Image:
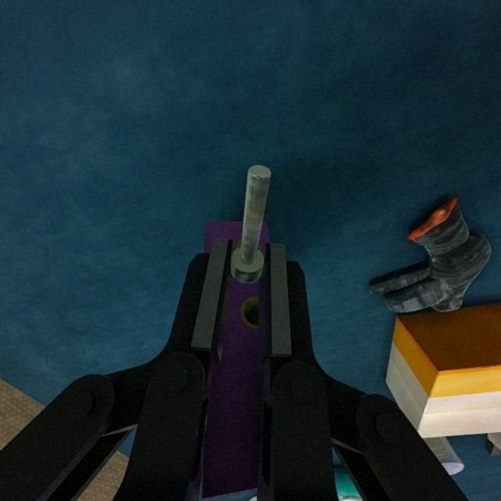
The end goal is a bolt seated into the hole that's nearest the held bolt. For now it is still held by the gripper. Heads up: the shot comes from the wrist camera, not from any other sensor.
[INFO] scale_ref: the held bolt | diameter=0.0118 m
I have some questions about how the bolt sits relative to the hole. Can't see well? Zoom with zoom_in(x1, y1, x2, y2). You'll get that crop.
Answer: zoom_in(120, 120, 350, 350)
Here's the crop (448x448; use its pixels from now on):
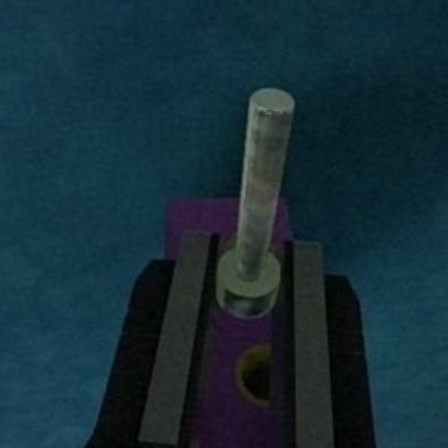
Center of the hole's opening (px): (268, 373)
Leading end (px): (246, 293)
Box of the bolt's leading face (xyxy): [215, 270, 276, 319]
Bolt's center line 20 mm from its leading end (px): (256, 222)
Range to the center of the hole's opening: 12.0 cm
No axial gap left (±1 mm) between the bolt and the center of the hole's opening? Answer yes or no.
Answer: No
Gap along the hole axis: 37.1 mm
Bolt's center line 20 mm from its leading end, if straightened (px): (256, 222)
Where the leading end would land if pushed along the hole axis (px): (234, 375)
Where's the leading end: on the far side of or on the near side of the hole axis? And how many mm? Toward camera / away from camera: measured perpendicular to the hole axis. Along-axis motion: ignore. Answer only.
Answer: 2.5 mm to the near side
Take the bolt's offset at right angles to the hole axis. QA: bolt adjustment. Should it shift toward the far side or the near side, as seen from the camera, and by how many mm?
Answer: Far side, 2.5 mm
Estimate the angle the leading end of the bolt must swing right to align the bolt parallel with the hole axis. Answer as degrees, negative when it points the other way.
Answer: 0
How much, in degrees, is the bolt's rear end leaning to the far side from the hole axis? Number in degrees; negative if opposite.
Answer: 0
